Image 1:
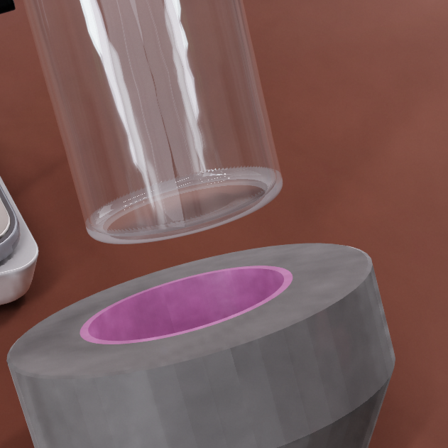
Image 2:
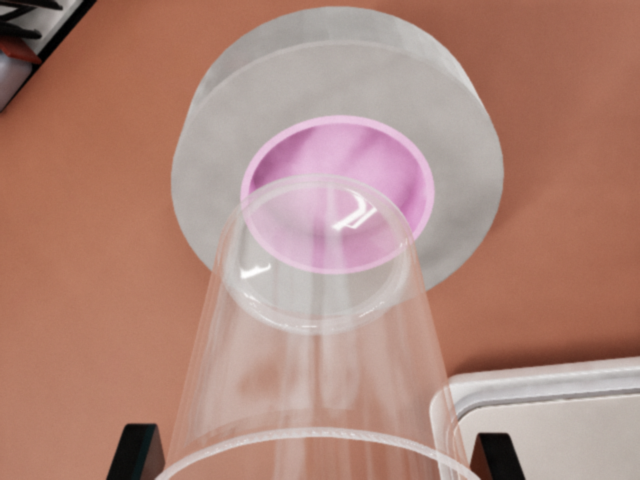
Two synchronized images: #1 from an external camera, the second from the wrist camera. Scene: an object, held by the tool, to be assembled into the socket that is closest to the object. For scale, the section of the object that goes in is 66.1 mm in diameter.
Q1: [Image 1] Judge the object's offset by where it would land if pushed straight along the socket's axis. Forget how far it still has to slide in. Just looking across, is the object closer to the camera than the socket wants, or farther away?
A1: farther away
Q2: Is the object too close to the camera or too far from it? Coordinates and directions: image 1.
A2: Too far
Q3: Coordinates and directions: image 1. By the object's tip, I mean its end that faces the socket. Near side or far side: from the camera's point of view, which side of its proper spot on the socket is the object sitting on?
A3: Far side
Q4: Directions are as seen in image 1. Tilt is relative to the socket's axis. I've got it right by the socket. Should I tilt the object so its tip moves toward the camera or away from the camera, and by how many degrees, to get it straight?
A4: Tip toward the camera, 4°
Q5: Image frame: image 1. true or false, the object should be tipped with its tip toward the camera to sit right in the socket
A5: true
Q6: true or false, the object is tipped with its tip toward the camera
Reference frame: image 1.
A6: false
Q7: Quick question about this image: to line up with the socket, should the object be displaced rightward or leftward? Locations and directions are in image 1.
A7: It should be displaced leftward.
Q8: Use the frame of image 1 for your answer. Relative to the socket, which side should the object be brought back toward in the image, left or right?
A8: Left
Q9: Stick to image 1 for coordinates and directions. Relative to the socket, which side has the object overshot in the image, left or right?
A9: Right
